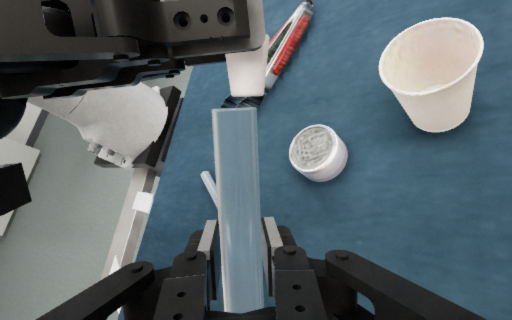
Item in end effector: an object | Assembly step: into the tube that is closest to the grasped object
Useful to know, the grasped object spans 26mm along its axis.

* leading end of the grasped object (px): x=247, y=96
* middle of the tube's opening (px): x=234, y=108
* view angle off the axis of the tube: 90°
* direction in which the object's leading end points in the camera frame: [0.02, 0.98, 0.20]
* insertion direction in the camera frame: [0.04, 0.98, 0.17]
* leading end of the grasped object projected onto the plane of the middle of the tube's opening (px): x=248, y=107
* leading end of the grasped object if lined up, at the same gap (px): x=233, y=96
